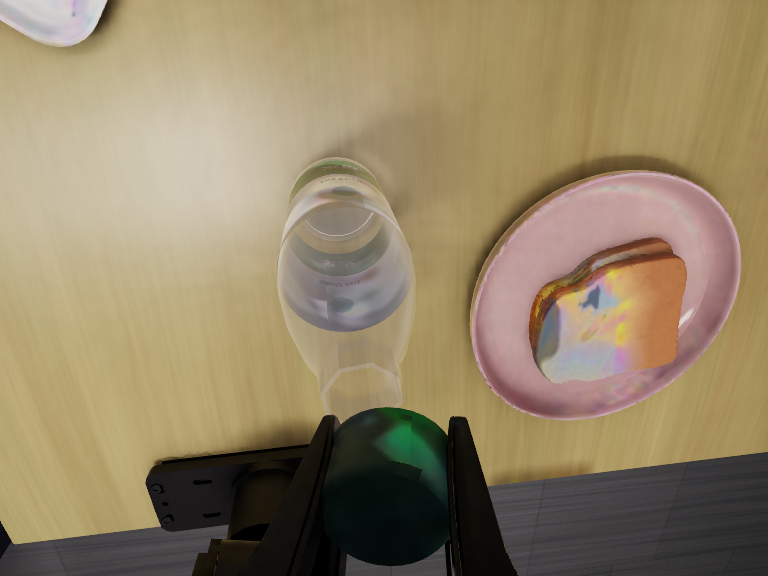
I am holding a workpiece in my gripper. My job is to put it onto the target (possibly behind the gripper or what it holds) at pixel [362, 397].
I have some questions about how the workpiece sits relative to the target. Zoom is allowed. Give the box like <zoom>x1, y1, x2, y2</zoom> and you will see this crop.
<zoom>260, 306, 530, 576</zoom>
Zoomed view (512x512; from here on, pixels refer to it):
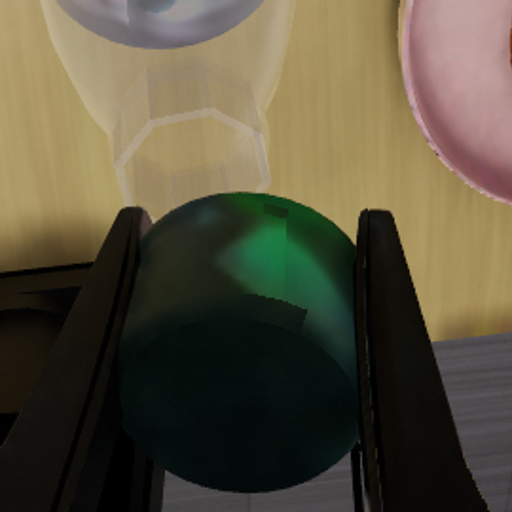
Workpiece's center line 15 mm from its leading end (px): (240, 384)
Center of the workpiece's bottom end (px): (248, 291)
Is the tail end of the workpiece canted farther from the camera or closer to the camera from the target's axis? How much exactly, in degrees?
Closer, 4°
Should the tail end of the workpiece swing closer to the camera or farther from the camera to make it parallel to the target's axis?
Farther
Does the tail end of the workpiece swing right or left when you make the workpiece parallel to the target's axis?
Right
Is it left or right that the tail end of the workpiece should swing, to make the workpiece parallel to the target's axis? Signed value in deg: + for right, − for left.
11
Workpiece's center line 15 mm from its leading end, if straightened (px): (265, 387)
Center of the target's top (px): (193, 174)
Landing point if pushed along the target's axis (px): (226, 169)
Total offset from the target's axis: 5.1 mm
